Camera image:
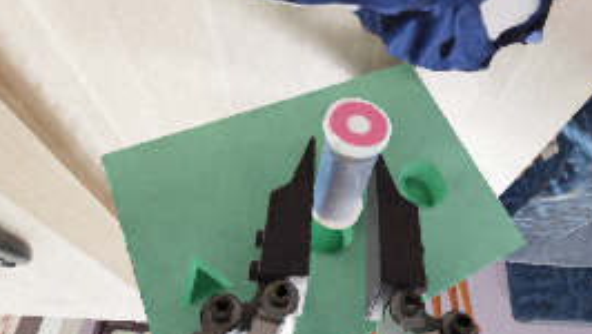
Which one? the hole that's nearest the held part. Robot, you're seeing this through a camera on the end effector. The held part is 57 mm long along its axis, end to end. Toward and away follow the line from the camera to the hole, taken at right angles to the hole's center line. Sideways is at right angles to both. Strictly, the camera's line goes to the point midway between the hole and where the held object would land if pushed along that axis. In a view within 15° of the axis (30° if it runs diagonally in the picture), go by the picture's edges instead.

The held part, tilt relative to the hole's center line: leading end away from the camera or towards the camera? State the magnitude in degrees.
towards, 7°
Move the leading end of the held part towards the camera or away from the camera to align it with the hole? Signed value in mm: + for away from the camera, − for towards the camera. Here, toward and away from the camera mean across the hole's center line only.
-2.5
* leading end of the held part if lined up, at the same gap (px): [332, 212]
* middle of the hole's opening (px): [325, 227]
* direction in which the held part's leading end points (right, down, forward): [-0.22, 0.62, 0.75]
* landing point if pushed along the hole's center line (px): [327, 221]
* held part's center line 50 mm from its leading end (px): [359, 132]
